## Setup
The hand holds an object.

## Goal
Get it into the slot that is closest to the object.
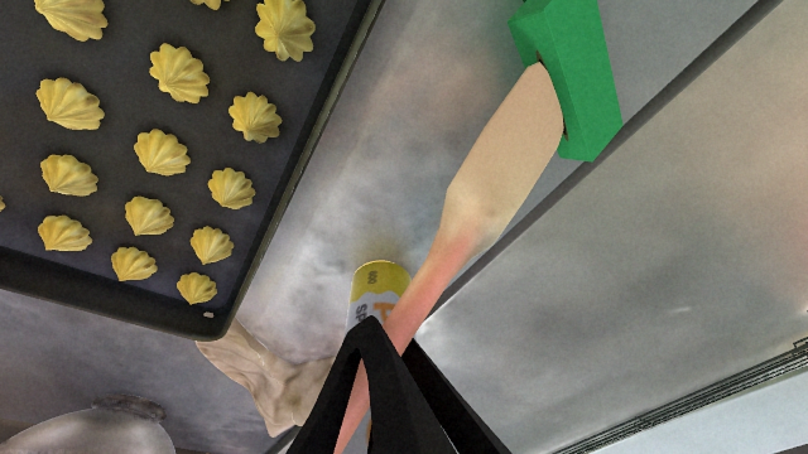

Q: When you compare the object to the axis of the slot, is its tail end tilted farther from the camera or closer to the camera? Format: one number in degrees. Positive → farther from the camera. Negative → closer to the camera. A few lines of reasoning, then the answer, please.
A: If it were straight, the object would be seen about 50° from end-on
It's seen about 43° from end-on
Its tail end leans 50 - 43 = 7° closer to the camera, so its leading end points farther from the camera
Final answer: -7
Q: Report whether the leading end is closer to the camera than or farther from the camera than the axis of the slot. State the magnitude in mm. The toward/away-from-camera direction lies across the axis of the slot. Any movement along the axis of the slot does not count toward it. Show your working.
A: Leading end at (555, 94), slot at (553, 100)
Gap along the axis ≈ 5.5 mm
Pushed straight in, it lands at (561, 87)
Its miss has a component of 15.2 px closer to the camera
Scale that way ≈ 1.44 px/mm
Offset = 15.2 / 1.44 = 10.6 mm
Final answer: Closer, 10.6 mm
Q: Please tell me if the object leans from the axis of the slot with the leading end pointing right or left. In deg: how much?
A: Left, 7 degrees
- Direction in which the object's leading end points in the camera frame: [0.57, -0.79, 0.23]
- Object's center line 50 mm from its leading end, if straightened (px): (494, 162)
